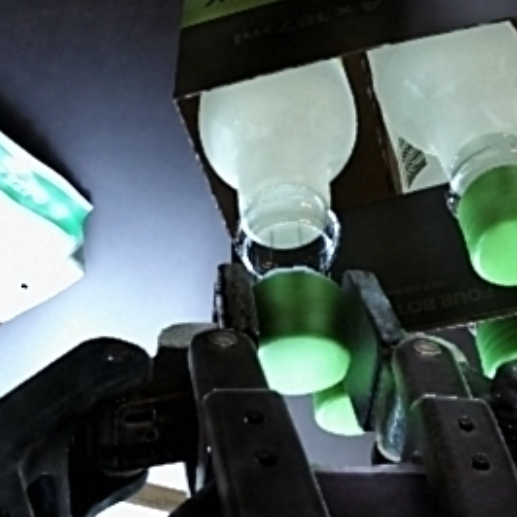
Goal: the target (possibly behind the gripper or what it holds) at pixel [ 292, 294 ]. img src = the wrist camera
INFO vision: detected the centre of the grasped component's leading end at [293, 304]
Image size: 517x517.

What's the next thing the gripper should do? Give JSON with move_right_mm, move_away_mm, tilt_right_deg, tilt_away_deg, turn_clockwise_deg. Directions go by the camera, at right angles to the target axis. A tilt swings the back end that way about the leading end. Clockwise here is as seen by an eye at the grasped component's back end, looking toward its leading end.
{"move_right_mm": -0.1, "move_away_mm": 2.5, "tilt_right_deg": 0, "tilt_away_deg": -1, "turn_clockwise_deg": 0}
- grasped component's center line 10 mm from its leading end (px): [295, 338]
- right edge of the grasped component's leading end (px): [347, 300]
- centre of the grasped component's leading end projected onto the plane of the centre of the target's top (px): [292, 287]
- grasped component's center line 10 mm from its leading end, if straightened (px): [296, 338]
